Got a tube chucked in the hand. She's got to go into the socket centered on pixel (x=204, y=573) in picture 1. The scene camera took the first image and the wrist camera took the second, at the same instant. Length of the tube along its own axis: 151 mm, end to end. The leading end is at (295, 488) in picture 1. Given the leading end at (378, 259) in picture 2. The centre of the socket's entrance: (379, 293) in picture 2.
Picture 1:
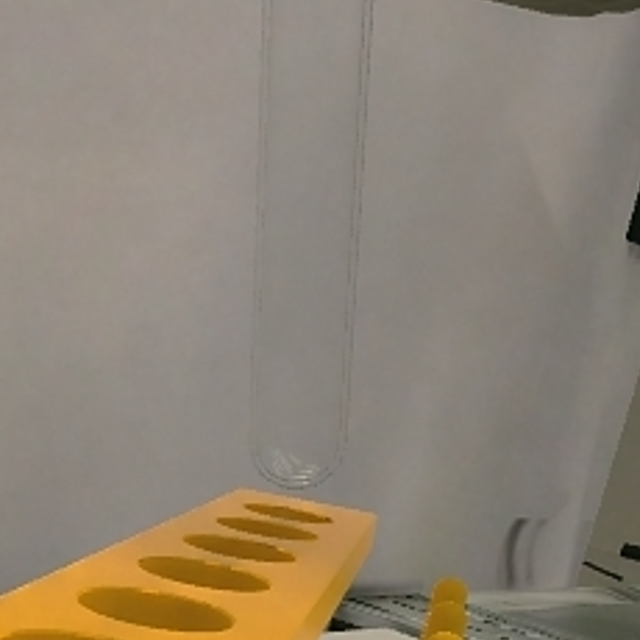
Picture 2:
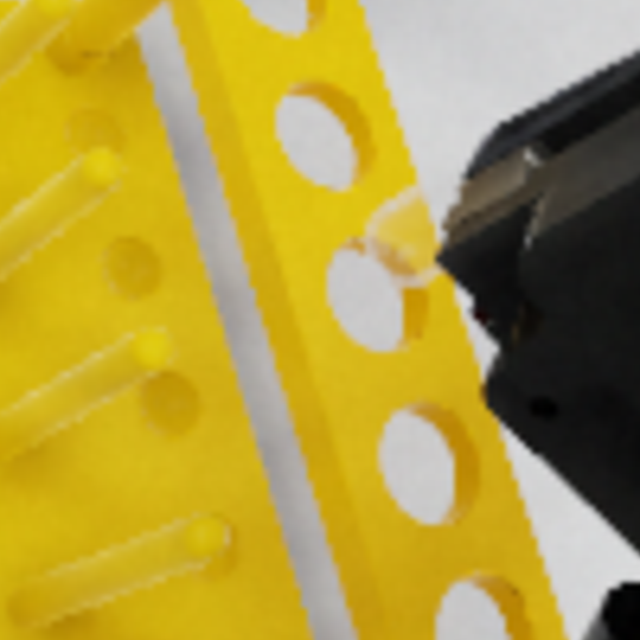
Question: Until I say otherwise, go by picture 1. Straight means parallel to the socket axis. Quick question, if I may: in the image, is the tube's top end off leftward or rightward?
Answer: It is off 9.2° leftward.
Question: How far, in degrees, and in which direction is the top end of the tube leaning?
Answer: 9.2° to the left
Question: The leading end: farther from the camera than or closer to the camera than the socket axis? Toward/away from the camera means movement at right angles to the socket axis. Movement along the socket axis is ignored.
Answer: closer
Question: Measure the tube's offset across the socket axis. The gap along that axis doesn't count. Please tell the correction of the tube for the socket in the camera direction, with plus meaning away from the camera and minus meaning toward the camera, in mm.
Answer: +4.3 mm
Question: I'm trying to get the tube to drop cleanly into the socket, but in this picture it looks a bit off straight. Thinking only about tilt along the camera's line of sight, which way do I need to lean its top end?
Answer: Away from the camera
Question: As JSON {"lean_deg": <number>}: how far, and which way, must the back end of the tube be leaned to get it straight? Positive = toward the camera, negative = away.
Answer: {"lean_deg": -2.4}
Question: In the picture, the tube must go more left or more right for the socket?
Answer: More left
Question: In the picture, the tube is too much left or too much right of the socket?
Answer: Too much right
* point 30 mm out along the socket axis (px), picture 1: (239, 390)
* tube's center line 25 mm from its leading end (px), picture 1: (302, 321)
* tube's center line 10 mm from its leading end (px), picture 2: (419, 235)
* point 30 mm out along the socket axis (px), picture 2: (483, 239)
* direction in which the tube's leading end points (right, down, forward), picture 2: [-0.74, 0.44, 0.51]
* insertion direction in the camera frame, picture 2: [-0.67, 0.37, 0.64]
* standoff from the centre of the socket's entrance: 16.7 mm
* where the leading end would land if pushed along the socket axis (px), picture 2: (323, 290)
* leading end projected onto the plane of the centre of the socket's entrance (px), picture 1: (273, 591)
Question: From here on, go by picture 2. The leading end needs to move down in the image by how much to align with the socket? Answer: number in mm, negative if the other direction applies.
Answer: 5.4
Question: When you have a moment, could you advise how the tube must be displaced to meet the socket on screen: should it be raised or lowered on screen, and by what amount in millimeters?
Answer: Lowered, 5.4 mm
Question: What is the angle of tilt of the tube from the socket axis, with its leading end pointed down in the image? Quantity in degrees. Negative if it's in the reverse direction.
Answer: 1.5
